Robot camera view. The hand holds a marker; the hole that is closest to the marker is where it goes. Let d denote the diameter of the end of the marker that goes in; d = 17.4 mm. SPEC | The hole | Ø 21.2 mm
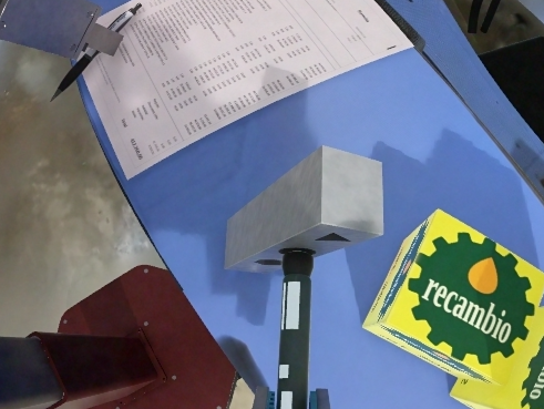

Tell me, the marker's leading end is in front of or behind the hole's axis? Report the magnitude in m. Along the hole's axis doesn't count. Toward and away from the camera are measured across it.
Hard to tell from this view: probably between 0.0040 m in front and 0.0090 m behind. I'd look again from closer, or from another side.
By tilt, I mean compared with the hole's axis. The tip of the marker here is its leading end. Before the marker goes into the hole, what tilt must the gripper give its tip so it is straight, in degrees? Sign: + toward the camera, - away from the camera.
+10°
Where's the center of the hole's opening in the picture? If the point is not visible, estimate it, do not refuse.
(297, 251)
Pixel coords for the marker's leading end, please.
(298, 254)
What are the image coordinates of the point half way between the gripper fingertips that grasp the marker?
(291, 407)
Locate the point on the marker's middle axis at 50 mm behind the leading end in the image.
(294, 343)
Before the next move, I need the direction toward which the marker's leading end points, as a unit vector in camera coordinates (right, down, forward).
[0.04, -0.96, 0.28]
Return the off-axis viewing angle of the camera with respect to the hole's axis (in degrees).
78°
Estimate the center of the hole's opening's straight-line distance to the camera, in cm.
23.6 cm
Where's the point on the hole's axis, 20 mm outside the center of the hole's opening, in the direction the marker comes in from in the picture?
(296, 287)
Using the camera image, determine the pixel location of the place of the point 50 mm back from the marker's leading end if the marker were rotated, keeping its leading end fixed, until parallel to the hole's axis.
(295, 345)
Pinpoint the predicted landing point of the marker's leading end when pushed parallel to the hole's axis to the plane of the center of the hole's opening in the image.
(298, 252)
